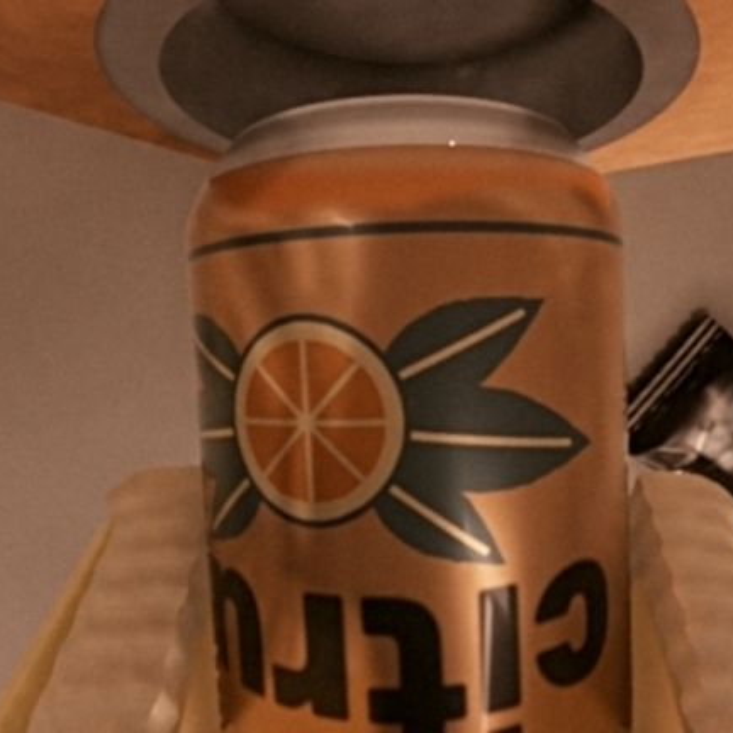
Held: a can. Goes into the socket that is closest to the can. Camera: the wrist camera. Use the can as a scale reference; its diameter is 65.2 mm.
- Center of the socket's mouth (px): (407, 107)
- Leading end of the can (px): (405, 160)
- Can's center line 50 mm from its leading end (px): (419, 472)
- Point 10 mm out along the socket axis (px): (409, 174)
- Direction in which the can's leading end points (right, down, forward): [-0.04, -1.00, -0.07]
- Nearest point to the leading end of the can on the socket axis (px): (409, 151)
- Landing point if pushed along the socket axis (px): (404, 118)
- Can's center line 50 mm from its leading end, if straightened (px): (413, 474)
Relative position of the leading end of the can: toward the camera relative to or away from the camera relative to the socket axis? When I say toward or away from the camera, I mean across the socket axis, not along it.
Away
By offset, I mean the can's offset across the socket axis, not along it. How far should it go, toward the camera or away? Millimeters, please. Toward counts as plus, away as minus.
+4.1 mm
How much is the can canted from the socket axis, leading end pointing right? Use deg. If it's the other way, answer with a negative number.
-1.1
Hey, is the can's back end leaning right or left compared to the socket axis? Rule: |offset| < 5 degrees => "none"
none
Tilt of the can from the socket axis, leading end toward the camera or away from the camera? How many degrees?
Toward, 1.3 degrees
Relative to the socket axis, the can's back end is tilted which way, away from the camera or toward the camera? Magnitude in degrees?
Away, 1.3 degrees
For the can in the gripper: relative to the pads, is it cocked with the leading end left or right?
Left
